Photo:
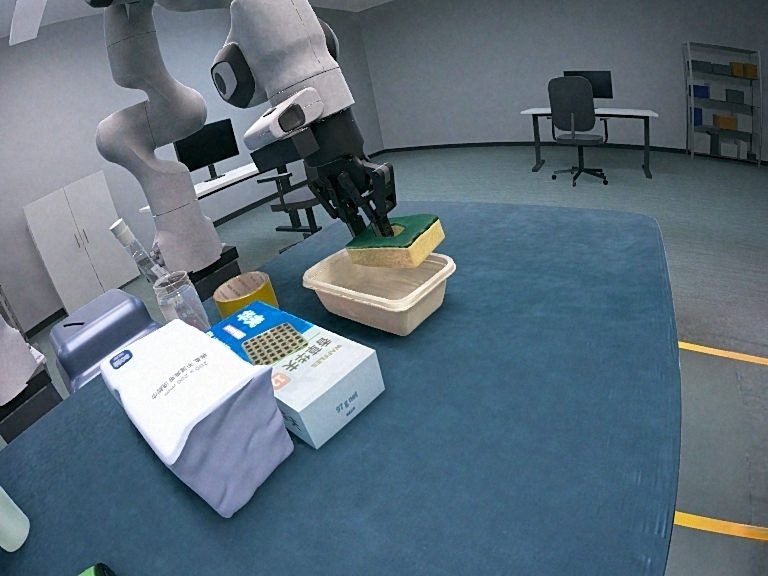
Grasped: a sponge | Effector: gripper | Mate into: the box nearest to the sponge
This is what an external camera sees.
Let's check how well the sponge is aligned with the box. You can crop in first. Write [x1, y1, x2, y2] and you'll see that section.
[180, 100, 520, 440]
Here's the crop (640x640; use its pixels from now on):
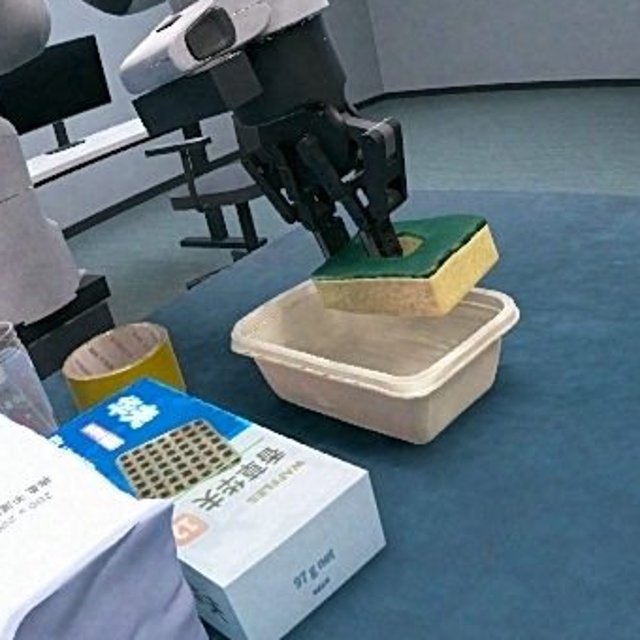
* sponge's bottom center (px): [406, 284]
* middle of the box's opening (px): [365, 317]
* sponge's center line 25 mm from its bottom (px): [393, 252]
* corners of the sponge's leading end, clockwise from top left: [316, 311], [379, 254], [503, 255], [442, 322]
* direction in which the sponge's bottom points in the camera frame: [0.37, 0.78, 0.50]
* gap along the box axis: 17 mm
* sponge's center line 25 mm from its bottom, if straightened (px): [400, 249]
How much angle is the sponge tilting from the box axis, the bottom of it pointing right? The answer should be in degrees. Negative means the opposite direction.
12
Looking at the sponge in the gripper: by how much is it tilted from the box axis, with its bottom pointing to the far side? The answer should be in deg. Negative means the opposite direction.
4
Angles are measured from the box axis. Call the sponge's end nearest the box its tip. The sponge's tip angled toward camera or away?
away
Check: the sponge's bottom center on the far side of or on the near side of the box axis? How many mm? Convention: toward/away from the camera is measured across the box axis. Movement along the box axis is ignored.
Hard to tell from this view: probably between 2 mm to the near side and 11 mm to the far side. A closer look or another angle would help.
